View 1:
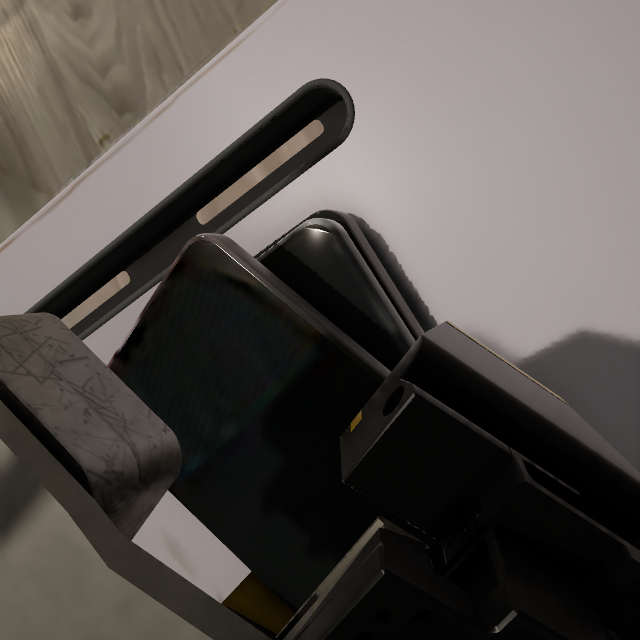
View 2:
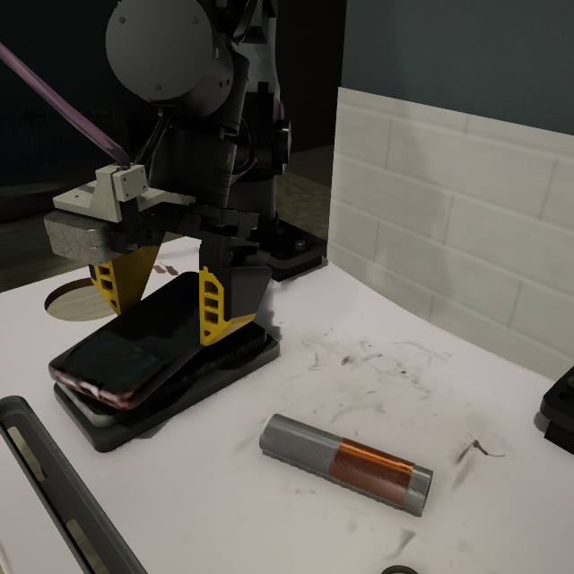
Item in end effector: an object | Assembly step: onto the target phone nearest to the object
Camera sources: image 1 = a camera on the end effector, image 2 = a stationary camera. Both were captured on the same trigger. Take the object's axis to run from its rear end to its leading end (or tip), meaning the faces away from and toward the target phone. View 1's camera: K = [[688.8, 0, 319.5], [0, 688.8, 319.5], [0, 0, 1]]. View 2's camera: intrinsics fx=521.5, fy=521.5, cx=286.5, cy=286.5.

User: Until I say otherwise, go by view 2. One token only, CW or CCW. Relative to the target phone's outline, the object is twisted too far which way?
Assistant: CCW
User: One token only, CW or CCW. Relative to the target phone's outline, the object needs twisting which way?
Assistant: CW
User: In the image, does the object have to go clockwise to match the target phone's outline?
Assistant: Yes.
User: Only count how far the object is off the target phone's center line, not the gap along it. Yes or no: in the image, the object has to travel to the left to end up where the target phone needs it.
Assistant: No
